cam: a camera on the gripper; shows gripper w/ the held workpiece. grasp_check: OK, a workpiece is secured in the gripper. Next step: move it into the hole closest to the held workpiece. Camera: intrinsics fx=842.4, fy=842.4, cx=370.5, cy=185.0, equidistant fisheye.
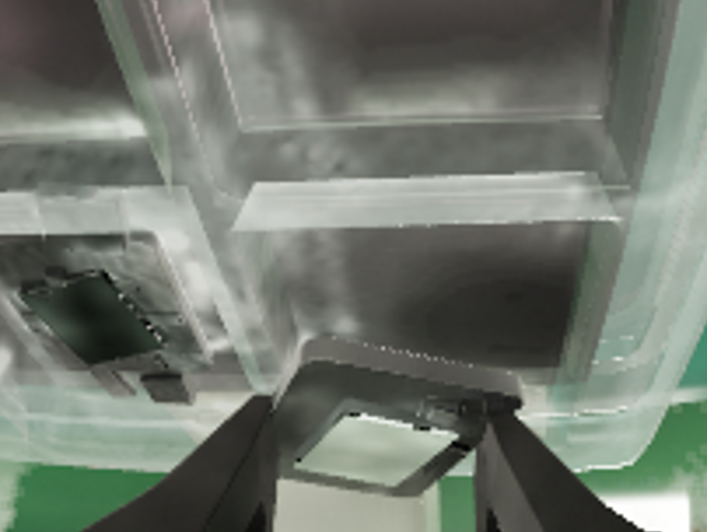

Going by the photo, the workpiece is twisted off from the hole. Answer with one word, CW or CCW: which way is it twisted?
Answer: CW
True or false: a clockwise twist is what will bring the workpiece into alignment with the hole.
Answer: False
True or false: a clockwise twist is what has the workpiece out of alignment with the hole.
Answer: True
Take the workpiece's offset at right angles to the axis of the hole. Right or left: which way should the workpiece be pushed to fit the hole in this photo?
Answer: It should be pushed to the right.
